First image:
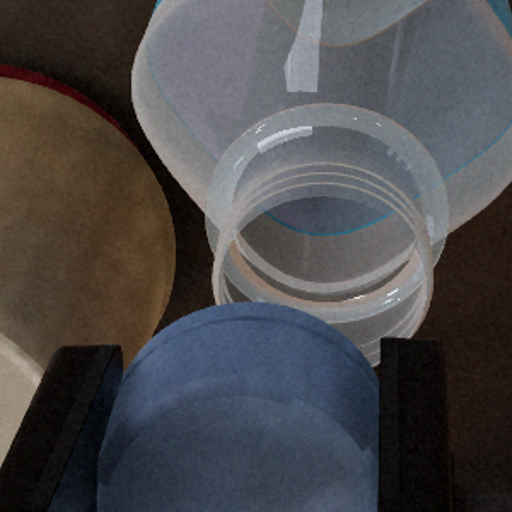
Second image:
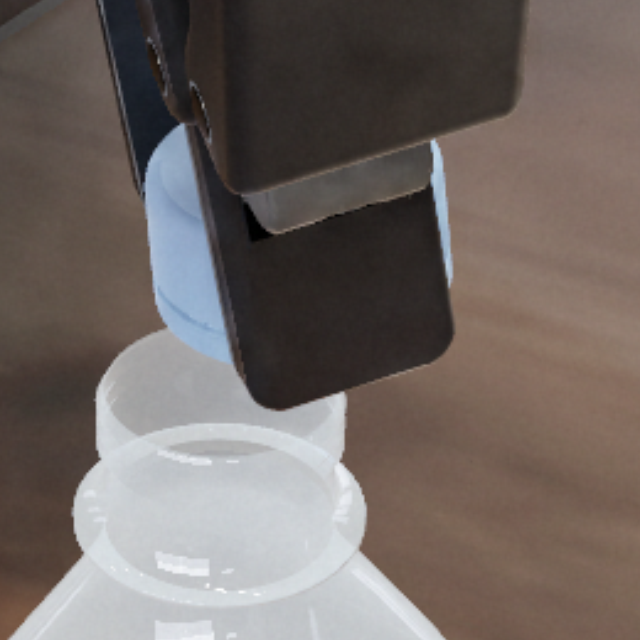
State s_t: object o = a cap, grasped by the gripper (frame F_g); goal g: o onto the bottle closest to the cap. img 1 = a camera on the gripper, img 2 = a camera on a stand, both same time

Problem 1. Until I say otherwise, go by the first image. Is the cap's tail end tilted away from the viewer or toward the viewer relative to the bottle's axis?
toward
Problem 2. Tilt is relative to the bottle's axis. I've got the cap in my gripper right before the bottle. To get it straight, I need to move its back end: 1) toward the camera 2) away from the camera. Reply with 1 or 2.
2
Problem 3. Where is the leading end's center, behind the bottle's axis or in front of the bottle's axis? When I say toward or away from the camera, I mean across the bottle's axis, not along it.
behind
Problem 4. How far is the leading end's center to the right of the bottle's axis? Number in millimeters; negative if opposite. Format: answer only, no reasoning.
-6.7
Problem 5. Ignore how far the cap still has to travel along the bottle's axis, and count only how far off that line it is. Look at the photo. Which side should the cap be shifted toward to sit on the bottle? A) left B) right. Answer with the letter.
B
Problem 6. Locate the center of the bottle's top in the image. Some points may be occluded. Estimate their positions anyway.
[322, 286]
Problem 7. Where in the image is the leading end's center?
[251, 428]
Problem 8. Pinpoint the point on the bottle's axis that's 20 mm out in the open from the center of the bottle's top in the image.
[316, 392]
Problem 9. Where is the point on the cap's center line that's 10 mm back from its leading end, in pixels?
[243, 483]
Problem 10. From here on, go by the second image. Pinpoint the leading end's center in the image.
[303, 285]
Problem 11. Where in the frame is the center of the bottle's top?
[221, 391]
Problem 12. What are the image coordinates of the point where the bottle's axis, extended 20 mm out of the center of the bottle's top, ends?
[222, 236]
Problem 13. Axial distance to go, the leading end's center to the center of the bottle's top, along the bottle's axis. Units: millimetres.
17.4 mm
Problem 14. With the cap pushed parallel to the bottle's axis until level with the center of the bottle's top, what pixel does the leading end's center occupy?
[300, 420]
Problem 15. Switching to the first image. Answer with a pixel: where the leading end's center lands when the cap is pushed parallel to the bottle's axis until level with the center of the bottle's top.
[263, 333]
